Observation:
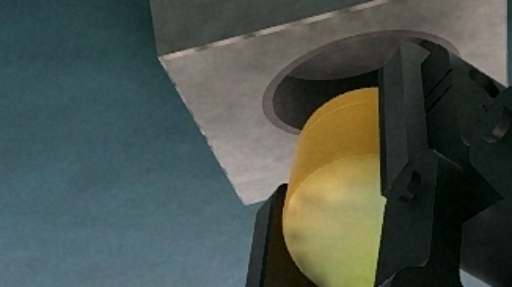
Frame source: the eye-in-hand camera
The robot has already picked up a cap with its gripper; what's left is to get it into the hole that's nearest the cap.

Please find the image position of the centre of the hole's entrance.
(363, 87)

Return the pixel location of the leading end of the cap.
(383, 163)

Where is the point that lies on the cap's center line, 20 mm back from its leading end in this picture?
(375, 231)

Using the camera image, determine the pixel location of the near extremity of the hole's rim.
(351, 41)

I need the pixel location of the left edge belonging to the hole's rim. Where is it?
(273, 111)

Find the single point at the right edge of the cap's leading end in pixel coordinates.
(471, 150)

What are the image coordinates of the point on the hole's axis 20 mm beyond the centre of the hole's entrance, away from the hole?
(388, 182)

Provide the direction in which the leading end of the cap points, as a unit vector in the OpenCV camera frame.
[0.09, -0.41, 0.91]

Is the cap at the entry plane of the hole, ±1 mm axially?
no

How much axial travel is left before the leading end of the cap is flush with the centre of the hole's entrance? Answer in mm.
16.5 mm

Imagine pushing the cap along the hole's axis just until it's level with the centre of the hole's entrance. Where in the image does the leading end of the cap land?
(363, 86)

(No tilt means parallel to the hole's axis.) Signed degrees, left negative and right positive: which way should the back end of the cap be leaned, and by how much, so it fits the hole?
+12°

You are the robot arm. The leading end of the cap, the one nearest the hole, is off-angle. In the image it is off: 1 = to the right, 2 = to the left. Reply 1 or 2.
1

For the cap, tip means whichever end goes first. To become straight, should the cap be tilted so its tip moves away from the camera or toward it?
It should be tilted so its tip moves toward the camera.

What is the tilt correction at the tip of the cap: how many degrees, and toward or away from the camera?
34° toward the camera
